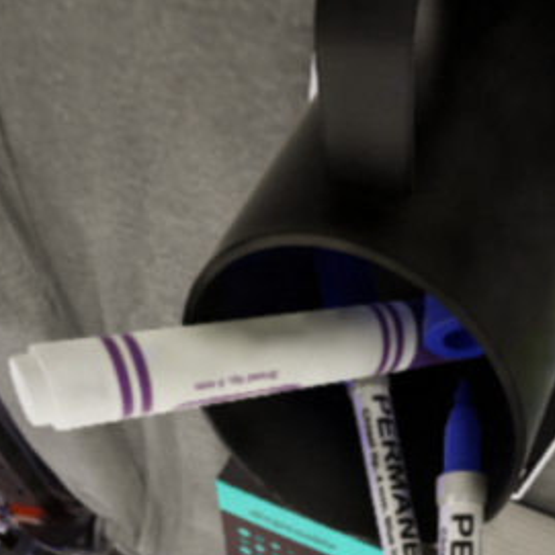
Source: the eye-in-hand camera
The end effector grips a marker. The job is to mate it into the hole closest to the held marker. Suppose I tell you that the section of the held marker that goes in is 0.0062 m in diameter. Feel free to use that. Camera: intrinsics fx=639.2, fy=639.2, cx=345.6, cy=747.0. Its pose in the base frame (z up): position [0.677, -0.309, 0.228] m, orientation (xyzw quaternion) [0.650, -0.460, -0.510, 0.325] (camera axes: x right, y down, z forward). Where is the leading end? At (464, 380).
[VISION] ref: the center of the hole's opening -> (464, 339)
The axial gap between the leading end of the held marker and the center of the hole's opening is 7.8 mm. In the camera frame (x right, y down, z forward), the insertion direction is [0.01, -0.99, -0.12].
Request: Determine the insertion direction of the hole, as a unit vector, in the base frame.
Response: [0.38, 0.35, -0.86]
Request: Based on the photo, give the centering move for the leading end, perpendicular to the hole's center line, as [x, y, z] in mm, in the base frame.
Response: [2.8, 0.5, 1.4]
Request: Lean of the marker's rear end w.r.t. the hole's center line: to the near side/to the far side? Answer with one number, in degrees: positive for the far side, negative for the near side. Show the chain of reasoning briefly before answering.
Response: If it were straight, the marker would be seen about 67° from end-on
It's seen about 66° from end-on
Its rear end leans 67 - 66 = 1° to the near side, so its leading end points to the far side
Answer: -1
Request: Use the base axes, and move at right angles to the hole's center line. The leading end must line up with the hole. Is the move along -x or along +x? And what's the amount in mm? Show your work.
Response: Move right ≈ -0.3 mm, along [0.20, -0.94, -0.29]
Move to the far side ≈ -3.2 mm, along [-0.90, -0.07, -0.42]
x: -0.3 × 0.2 + -3.2 × -0.9 = 2.8 mm
Answer: +x, 2.8 mm
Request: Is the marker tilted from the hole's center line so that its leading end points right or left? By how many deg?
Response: 0°
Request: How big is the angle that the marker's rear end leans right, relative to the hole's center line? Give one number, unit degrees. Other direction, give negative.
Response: 0
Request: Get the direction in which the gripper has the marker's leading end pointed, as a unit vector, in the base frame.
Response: [0.36, 0.35, -0.86]
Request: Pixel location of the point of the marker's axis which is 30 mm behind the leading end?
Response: (460, 508)
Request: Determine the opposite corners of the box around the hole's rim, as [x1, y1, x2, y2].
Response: [443, 329, 484, 349]
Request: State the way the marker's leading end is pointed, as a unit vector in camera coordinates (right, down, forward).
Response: [0.01, -1.00, -0.10]
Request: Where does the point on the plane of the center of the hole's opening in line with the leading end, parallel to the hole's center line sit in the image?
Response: (465, 346)
